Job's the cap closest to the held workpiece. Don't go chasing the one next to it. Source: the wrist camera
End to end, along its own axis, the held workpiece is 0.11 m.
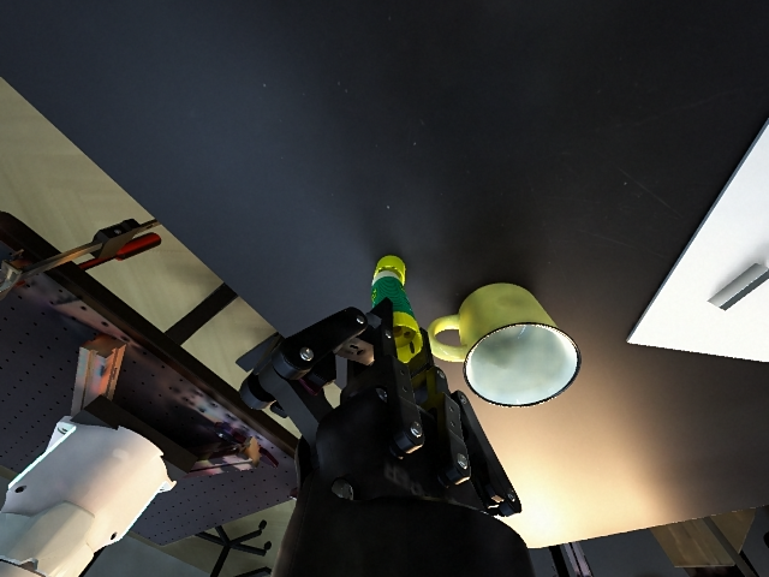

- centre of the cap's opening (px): [388, 279]
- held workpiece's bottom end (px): [385, 282]
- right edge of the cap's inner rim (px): [402, 282]
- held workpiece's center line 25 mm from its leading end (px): [387, 292]
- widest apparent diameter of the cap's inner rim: 28 px
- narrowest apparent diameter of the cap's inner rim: 25 px
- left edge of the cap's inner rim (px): [375, 277]
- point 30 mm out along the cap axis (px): [386, 294]
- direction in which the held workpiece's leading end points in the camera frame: [-0.07, -0.37, 0.93]
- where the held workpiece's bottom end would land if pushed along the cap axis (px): [386, 280]
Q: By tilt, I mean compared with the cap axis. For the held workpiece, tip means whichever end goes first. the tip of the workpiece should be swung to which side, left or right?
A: right
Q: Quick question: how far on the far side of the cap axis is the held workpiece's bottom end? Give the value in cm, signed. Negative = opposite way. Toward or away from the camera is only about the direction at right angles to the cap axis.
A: +0.10
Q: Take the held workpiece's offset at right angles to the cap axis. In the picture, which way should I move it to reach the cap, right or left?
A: right
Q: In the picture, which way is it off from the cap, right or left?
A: left
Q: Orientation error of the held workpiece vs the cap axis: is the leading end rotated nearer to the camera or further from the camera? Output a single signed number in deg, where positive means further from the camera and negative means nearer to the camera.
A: +8
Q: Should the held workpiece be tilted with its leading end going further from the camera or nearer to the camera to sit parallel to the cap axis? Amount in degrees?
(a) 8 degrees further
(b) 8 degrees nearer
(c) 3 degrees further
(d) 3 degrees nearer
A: b
